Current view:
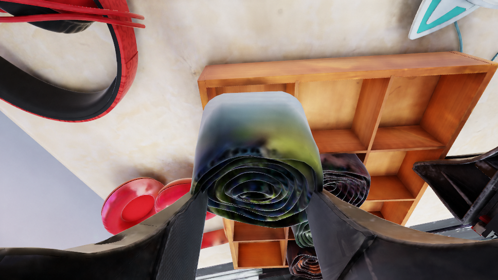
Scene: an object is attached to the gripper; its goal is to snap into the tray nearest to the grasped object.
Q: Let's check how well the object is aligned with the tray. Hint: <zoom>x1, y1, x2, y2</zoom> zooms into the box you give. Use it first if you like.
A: <zoom>110, 10, 350, 250</zoom>
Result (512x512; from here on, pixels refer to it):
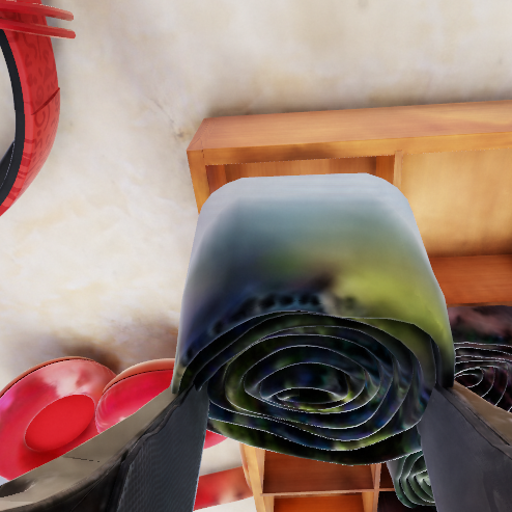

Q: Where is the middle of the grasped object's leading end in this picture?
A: (305, 262)

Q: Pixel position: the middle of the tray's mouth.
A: (304, 243)

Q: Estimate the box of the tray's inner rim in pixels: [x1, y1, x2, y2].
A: [204, 154, 395, 314]

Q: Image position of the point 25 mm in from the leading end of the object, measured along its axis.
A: (306, 310)

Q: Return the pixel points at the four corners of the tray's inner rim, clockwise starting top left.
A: (204, 165), (395, 154), (385, 307), (230, 314)

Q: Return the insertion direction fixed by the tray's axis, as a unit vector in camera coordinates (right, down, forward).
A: [-0.01, -0.57, 0.82]

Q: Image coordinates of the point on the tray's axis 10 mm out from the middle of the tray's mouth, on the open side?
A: (304, 254)

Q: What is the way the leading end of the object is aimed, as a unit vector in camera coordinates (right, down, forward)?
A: [0.00, -0.69, 0.72]

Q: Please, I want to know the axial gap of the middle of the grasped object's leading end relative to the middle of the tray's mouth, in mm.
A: 37.4

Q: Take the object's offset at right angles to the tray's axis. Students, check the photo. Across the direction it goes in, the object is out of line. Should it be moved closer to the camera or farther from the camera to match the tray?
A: Farther

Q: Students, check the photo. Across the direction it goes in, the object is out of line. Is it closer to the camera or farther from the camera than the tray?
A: Closer

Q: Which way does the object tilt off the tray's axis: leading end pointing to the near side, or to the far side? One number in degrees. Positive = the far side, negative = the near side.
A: -9.3

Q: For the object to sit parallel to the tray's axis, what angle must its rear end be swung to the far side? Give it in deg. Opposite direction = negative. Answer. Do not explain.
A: -9.3

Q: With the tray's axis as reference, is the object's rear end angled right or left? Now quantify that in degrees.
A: 0.8° left

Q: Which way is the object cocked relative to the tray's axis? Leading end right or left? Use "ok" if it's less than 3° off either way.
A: ok
